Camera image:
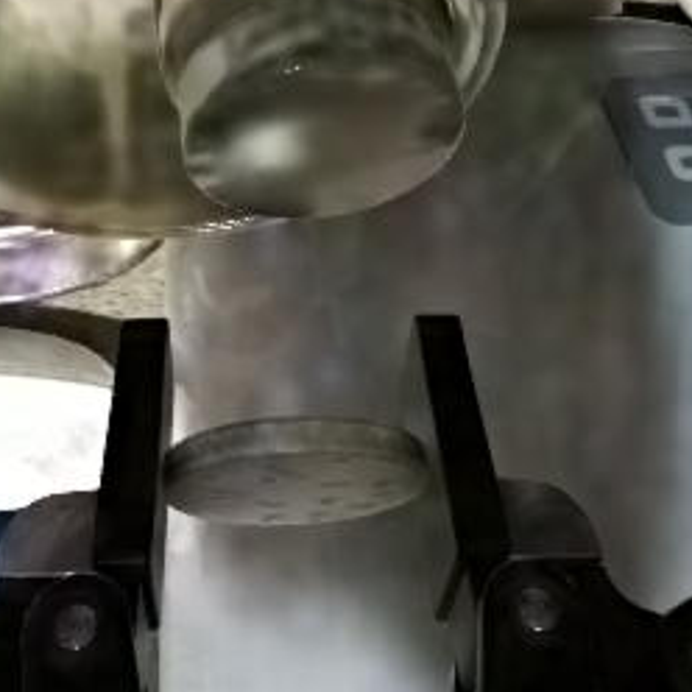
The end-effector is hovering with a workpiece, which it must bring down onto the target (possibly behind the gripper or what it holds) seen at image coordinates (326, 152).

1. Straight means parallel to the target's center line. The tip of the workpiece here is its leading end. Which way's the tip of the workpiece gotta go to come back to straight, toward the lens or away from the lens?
Toward
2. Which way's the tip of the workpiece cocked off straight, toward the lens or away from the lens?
Away
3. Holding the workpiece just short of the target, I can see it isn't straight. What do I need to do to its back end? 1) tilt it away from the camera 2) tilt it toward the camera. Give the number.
1
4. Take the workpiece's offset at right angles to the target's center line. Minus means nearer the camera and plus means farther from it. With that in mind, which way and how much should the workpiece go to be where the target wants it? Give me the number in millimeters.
-27 mm
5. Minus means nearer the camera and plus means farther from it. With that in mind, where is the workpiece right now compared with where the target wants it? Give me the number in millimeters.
+27 mm
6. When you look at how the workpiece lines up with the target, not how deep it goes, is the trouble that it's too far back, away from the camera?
Yes
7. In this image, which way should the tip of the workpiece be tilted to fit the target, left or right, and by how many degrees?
Left, 4 degrees
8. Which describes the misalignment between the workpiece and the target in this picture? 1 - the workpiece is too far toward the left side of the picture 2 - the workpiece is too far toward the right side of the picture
1
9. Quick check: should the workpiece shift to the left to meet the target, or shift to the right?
It should shift to the right.
